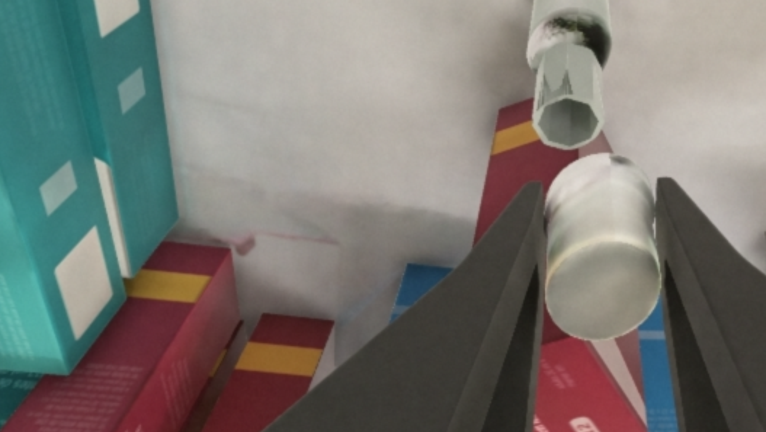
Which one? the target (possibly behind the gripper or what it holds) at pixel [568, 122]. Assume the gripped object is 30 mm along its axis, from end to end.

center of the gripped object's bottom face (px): [598, 200]
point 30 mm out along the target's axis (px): [565, 218]
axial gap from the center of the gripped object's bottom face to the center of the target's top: 25.3 mm
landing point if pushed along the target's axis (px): [595, 122]
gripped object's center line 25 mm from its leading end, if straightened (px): [602, 311]

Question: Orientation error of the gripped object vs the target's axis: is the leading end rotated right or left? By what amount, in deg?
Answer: 0°

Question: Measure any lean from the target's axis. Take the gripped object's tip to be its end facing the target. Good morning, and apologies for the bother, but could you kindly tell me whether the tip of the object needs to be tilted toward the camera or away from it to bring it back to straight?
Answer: Toward

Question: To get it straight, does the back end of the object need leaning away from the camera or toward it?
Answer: Away from the camera

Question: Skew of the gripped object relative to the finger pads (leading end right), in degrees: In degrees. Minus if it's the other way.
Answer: -1
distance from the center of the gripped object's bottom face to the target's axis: 6.5 mm
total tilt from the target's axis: 18°
